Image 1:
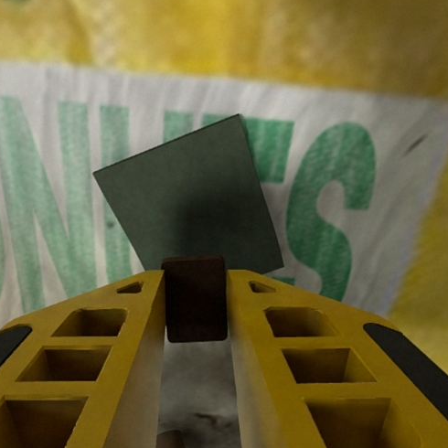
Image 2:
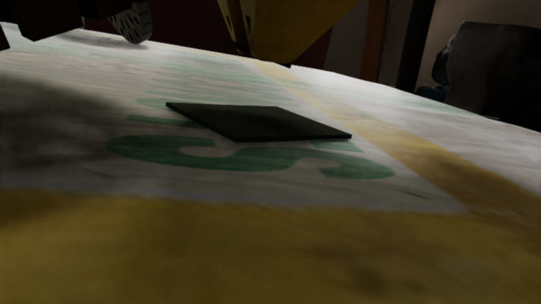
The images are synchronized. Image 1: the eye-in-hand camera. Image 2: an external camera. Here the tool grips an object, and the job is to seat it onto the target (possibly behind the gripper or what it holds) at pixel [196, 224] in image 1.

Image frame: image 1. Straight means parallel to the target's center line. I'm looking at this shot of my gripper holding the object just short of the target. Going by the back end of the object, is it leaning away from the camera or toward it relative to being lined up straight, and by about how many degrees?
Toward the camera, 10°
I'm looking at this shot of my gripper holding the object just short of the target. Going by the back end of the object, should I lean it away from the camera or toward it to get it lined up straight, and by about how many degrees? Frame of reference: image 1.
Away from the camera, 10°
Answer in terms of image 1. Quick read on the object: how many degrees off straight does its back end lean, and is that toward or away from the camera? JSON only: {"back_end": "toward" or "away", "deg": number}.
{"back_end": "toward", "deg": 10}
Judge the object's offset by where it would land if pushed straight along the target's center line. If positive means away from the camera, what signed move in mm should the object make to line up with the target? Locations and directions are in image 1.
-5.8 mm
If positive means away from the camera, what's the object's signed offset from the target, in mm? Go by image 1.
+5.8 mm
